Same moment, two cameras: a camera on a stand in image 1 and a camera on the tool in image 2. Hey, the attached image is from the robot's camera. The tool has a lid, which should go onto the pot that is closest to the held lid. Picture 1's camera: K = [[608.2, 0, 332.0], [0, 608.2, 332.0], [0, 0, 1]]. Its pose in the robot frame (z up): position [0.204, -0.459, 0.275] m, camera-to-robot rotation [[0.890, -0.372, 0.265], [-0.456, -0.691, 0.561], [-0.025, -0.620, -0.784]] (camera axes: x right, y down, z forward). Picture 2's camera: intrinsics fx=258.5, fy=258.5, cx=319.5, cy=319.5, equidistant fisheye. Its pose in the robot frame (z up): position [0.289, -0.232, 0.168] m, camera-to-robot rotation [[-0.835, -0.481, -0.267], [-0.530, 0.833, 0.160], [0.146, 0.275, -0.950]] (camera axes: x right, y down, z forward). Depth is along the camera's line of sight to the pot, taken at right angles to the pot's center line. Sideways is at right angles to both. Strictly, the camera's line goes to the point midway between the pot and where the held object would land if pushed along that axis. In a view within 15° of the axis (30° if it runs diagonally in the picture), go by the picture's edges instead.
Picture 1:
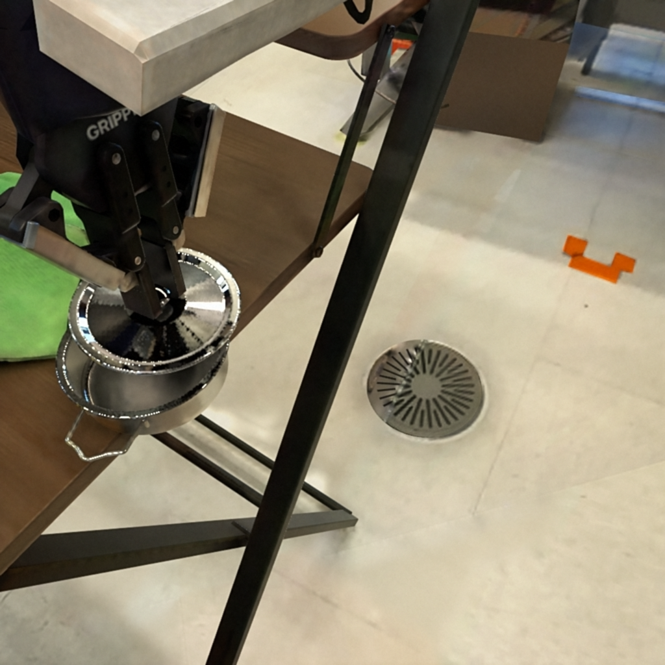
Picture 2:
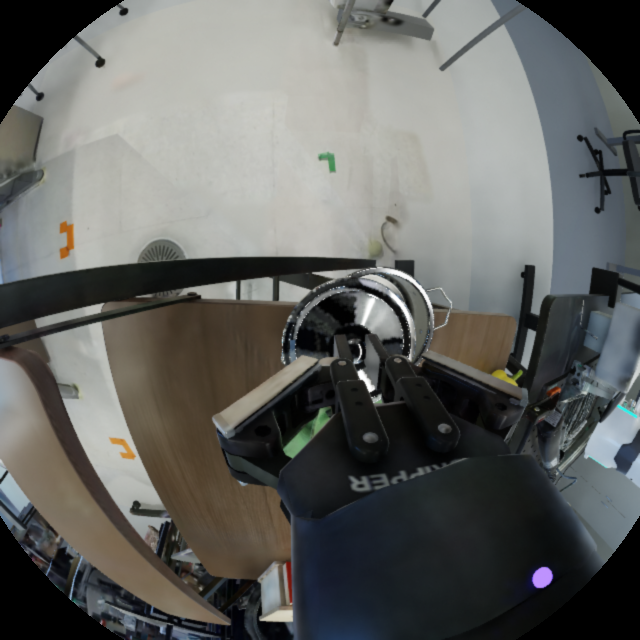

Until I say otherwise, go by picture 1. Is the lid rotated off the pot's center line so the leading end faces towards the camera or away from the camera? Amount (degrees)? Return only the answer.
3 degrees away

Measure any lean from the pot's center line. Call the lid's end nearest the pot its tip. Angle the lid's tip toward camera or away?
toward

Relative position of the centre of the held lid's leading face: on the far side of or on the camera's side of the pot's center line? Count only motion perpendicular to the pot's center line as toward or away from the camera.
Far side

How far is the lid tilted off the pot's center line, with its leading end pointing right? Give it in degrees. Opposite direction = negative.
-6

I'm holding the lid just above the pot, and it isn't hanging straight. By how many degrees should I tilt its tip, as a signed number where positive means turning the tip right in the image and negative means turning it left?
6°

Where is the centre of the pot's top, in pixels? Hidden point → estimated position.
(143, 343)

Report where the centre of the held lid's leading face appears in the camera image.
(157, 307)

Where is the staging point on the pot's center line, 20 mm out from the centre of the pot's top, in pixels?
(133, 321)

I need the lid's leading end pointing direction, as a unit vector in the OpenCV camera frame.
[-0.08, 0.61, 0.78]

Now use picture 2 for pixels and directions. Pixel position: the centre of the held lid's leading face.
(351, 347)

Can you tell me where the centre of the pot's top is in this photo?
(378, 333)

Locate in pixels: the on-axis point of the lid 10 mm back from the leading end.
(354, 351)

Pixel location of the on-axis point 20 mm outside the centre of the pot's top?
(388, 343)

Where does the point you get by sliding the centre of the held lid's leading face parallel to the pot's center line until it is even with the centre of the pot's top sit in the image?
(349, 344)

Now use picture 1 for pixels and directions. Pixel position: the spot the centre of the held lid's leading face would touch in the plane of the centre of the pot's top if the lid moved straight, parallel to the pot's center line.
(159, 313)

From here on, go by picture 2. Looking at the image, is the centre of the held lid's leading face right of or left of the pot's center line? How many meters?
0.022 m left

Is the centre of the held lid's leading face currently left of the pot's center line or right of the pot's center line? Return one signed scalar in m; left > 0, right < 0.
0.022
